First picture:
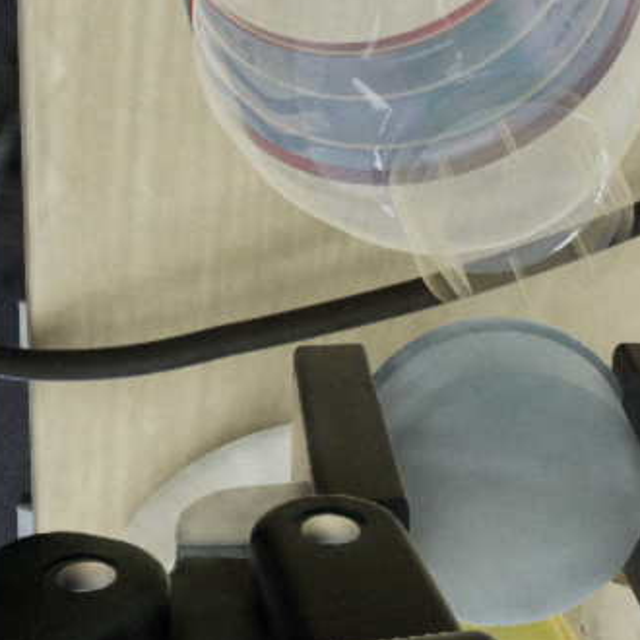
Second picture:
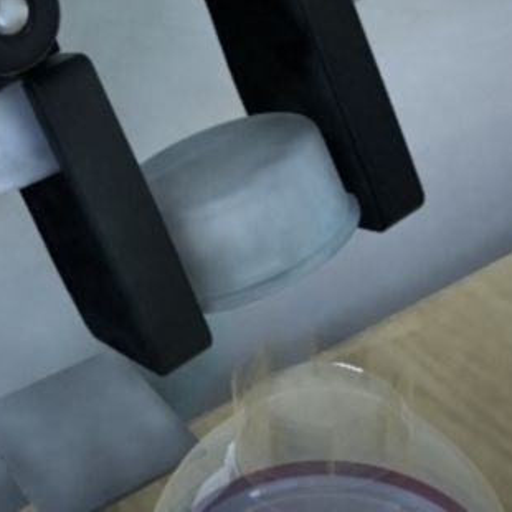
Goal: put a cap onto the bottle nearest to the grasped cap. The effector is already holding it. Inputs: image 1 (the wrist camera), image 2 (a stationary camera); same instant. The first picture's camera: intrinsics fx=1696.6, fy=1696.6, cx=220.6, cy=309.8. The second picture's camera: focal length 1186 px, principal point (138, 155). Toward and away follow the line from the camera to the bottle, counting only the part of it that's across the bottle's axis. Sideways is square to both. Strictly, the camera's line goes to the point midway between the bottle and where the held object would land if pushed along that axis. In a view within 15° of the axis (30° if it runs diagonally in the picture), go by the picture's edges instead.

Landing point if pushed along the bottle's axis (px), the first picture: (419, 258)
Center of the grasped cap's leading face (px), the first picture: (487, 450)
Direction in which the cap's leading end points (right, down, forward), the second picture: [0.39, 0.87, 0.29]
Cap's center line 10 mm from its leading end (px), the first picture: (505, 497)
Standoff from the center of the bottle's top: 30.2 mm
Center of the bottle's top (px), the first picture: (526, 237)
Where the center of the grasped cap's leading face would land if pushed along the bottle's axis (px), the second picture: (259, 426)
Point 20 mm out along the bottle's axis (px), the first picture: (578, 357)
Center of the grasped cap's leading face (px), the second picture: (246, 249)
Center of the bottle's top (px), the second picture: (321, 378)

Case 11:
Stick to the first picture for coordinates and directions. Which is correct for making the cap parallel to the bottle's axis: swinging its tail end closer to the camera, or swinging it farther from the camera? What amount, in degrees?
Farther, 21°

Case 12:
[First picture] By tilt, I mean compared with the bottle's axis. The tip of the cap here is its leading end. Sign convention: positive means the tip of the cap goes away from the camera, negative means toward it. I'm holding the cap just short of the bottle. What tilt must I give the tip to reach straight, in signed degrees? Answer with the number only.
-21
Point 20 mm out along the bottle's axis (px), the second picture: (317, 266)

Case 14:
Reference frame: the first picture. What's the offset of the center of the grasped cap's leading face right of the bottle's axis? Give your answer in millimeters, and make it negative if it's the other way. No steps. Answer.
-12.0
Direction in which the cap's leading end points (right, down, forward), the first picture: [-0.02, -0.37, 0.93]

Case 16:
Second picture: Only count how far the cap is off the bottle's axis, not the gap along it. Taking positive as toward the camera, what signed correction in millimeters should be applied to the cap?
-8.8 mm

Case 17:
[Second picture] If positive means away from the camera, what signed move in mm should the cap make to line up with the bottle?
+8.8 mm

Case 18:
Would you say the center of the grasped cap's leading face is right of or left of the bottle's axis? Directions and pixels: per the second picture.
Left

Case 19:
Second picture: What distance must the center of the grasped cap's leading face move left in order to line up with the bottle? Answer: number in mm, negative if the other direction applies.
-8.8
